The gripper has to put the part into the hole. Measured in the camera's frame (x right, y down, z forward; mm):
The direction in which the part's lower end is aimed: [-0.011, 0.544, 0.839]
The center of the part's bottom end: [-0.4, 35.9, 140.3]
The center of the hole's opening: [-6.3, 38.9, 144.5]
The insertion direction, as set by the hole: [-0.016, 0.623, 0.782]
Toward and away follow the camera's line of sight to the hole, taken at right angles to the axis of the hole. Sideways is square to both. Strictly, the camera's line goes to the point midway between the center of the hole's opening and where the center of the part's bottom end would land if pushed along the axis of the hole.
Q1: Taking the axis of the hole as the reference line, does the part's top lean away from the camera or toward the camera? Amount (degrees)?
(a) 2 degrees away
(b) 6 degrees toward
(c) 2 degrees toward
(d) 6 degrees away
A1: b
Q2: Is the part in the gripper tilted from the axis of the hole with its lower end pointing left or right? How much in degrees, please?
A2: 0 degrees
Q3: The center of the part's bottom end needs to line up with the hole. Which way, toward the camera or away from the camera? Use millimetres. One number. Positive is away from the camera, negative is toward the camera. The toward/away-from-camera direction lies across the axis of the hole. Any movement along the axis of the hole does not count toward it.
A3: 0
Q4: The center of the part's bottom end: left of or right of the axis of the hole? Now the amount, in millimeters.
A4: 6 mm right
